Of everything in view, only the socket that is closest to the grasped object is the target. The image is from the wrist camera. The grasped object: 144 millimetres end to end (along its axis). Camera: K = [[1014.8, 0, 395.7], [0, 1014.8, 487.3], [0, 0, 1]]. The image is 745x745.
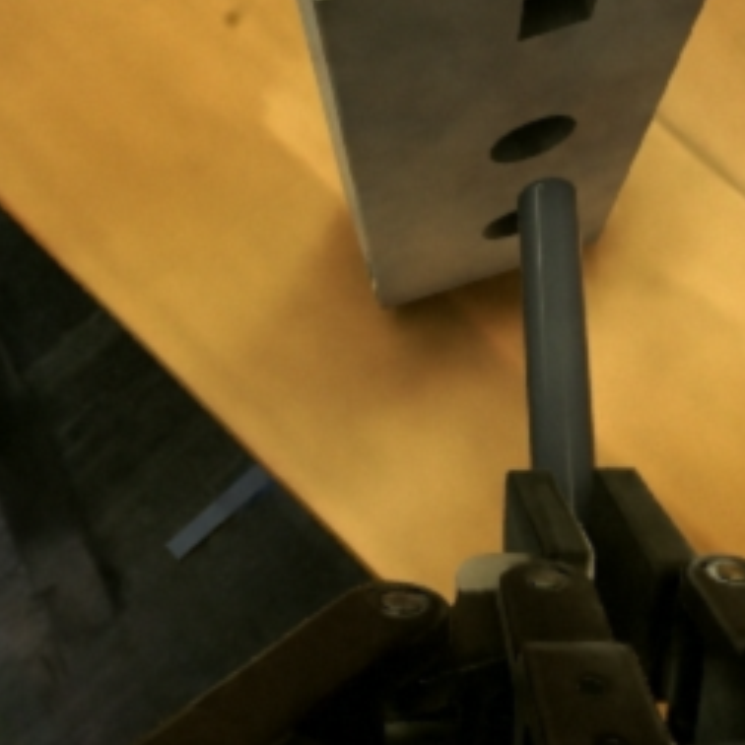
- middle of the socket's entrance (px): [532, 139]
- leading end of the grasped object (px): [547, 188]
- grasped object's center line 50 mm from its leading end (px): [564, 445]
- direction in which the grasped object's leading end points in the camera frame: [-0.02, -0.97, 0.25]
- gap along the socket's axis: 11.3 mm
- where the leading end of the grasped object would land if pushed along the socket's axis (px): [528, 133]

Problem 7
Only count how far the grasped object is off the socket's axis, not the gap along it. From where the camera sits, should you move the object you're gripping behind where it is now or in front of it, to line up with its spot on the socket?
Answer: Behind

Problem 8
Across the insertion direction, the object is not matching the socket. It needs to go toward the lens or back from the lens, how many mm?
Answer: Back from the lens, 3.6 mm.

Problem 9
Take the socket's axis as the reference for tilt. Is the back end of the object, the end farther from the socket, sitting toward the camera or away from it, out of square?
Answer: Toward the camera

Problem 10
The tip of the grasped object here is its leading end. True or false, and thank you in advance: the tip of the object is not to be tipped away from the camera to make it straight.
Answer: True

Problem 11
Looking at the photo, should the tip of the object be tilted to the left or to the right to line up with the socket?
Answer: To the left.

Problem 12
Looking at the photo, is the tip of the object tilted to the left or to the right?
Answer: To the right.
